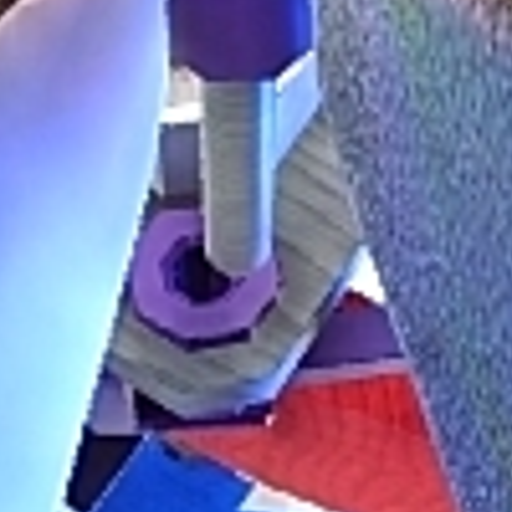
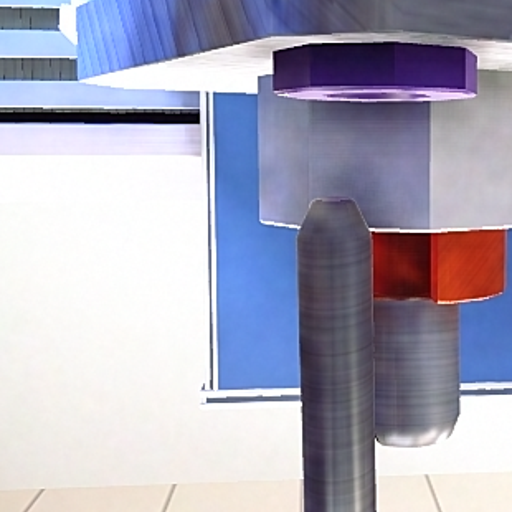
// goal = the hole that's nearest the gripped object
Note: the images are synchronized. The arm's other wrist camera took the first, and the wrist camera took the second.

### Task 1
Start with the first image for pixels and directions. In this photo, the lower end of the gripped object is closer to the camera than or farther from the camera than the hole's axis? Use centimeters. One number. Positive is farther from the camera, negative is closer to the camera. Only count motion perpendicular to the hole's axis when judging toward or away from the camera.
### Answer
-0.36
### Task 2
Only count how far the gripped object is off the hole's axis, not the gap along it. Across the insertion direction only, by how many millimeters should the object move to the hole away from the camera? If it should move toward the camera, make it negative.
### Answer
+3.6 mm
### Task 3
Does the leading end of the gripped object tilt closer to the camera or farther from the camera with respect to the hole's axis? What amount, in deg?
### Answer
5.2 deg closer
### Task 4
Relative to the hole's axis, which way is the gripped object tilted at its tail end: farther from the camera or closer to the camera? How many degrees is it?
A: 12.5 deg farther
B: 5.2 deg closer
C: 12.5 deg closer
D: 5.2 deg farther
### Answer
D
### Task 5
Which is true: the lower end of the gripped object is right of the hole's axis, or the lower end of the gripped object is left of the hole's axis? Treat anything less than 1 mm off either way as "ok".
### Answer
right
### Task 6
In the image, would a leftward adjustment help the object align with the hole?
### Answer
Yes
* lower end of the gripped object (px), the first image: (237, 263)
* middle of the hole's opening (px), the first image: (203, 269)
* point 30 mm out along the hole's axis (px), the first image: (200, 147)
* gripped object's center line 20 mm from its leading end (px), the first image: (237, 164)
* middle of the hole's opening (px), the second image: (377, 96)
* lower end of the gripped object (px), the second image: (333, 198)
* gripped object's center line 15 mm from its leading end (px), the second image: (336, 355)
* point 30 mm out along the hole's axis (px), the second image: (377, 406)
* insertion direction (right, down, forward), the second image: [0.00, -1.00, -0.08]
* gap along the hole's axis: 0.96 cm
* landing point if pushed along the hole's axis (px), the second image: (332, 93)
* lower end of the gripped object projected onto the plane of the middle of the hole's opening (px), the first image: (236, 295)
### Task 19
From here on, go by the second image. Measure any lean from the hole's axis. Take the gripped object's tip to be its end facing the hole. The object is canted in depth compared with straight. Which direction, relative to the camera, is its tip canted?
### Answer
Toward the camera
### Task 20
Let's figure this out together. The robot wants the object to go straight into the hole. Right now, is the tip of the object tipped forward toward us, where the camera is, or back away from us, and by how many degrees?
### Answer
Forward toward us, 5.2 degrees.
